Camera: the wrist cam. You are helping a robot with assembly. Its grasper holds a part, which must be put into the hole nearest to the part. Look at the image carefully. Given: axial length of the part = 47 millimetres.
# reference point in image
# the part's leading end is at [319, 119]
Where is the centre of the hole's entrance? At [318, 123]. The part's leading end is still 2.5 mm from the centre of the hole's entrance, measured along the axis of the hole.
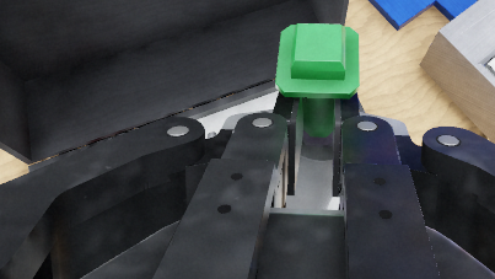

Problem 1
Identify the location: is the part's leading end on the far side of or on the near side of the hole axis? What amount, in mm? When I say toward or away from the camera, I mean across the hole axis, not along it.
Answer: Near side, 0.2 mm
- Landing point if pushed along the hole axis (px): [317, 124]
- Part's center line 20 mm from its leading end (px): [319, 90]
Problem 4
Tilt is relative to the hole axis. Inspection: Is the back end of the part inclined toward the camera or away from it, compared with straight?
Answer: The back end is inclined 11° toward the camera.
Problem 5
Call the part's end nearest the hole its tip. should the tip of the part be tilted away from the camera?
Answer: no
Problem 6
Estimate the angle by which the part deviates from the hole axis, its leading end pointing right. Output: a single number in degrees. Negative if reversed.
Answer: 8
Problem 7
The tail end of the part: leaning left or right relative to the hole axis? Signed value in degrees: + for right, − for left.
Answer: -8
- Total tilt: 14 deg
